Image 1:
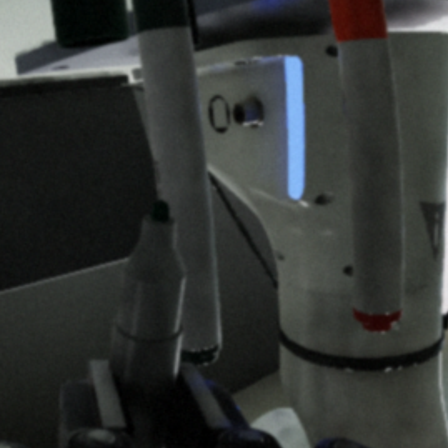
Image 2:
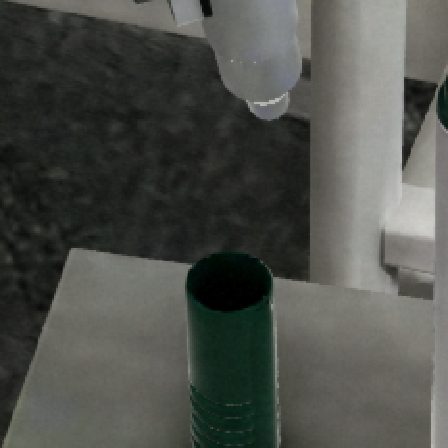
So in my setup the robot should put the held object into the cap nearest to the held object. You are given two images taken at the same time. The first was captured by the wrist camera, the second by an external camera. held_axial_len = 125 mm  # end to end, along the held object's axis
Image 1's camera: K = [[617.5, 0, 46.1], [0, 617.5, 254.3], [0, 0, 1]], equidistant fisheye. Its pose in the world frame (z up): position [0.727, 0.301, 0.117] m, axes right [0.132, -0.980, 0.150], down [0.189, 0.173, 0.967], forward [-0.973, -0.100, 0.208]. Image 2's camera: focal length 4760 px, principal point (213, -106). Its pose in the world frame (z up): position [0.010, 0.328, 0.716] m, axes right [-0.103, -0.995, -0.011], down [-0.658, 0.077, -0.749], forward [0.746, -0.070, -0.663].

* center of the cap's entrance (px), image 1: (93, 41)
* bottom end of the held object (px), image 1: (161, 201)
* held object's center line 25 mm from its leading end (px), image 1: (151, 305)
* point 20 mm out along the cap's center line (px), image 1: (107, 133)
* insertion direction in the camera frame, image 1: [-0.15, -0.97, -0.21]
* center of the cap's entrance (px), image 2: (229, 282)
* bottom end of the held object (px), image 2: (272, 115)
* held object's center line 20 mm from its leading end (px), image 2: (258, 54)
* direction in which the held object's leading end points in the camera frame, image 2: [0.12, 0.56, 0.82]
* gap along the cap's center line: 35.6 mm
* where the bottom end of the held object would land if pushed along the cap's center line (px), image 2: (272, 257)
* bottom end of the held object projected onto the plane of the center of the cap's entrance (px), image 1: (138, 33)
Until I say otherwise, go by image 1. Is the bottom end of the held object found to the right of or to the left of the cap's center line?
right
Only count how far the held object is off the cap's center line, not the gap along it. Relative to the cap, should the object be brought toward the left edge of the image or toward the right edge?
It should be brought toward the left edge.
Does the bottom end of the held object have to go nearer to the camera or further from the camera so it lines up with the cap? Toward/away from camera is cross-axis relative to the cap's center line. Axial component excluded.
further
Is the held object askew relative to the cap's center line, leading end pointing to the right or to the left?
right
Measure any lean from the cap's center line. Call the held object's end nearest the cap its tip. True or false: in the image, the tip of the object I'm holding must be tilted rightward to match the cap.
False
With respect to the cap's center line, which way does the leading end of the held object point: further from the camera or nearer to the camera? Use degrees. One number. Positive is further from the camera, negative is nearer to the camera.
-11
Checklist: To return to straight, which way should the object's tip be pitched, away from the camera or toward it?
The tip should be pitched 11° away from the camera.
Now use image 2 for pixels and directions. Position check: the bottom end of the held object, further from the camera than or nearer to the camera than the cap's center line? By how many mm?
further, 6.0 mm
